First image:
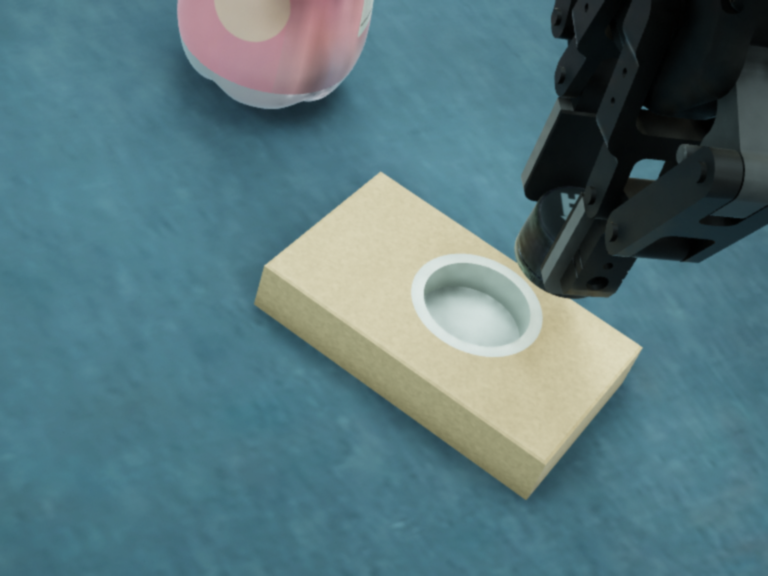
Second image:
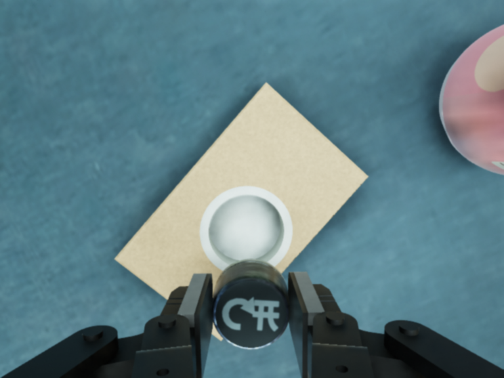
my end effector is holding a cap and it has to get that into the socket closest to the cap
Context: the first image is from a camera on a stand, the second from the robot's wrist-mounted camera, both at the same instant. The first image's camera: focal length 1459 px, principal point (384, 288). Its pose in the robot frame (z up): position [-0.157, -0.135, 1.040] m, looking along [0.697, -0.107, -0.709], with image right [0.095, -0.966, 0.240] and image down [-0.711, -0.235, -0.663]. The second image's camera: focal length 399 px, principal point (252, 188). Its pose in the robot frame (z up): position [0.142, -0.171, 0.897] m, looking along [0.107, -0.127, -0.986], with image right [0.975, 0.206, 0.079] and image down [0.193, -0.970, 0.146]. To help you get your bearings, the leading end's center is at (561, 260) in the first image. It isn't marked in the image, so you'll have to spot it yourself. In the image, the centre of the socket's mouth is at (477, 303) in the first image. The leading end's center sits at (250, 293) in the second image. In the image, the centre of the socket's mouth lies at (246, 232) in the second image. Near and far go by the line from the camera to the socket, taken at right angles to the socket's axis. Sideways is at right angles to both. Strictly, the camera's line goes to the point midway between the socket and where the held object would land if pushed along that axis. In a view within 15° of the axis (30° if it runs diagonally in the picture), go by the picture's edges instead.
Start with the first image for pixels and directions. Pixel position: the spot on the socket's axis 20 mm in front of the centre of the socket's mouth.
(495, 261)

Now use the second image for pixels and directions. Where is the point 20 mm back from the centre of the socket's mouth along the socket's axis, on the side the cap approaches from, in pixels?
(249, 244)

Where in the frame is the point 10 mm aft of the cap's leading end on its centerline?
(250, 304)

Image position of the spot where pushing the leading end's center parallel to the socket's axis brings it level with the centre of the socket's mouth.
(247, 274)

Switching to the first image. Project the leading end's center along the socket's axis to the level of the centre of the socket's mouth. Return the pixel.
(537, 308)

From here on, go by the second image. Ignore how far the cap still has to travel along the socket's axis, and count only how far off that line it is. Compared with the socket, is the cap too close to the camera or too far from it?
Too far

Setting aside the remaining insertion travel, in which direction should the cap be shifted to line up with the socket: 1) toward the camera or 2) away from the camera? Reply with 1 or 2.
1

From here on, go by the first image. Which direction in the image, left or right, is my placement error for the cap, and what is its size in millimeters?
Right, 18.1 mm

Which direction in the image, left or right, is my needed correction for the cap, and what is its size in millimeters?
Left, 18.1 mm
